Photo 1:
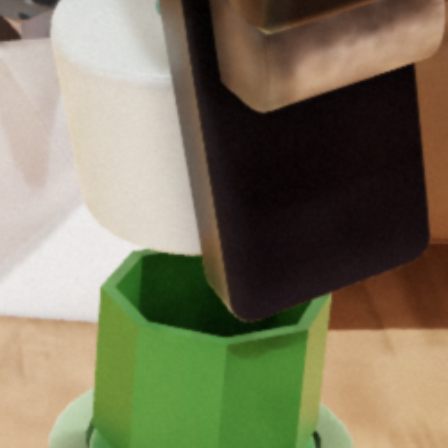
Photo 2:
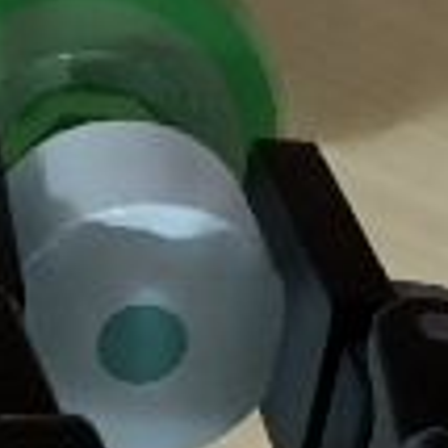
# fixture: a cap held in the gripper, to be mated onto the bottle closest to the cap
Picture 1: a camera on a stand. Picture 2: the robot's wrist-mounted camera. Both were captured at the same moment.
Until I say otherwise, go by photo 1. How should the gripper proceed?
Tilt the cap's tail end 11.0° right and 10.8° to the far side, pivoting on its leading end. Then slide it straight on.
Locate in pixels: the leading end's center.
(226, 173)
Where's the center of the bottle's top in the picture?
(217, 289)
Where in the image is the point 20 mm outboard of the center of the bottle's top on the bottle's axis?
(232, 116)
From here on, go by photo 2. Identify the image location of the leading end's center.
(113, 244)
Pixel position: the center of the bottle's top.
(100, 213)
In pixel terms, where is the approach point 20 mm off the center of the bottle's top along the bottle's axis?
(114, 253)
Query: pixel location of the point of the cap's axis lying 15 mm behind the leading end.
(133, 314)
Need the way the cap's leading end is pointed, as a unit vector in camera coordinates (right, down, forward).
[-0.02, -0.53, 0.85]
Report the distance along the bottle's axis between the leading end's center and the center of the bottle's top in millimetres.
14 mm
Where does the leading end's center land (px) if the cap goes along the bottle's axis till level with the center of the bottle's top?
(104, 216)
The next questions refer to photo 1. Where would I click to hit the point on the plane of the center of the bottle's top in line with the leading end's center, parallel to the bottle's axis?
(216, 291)
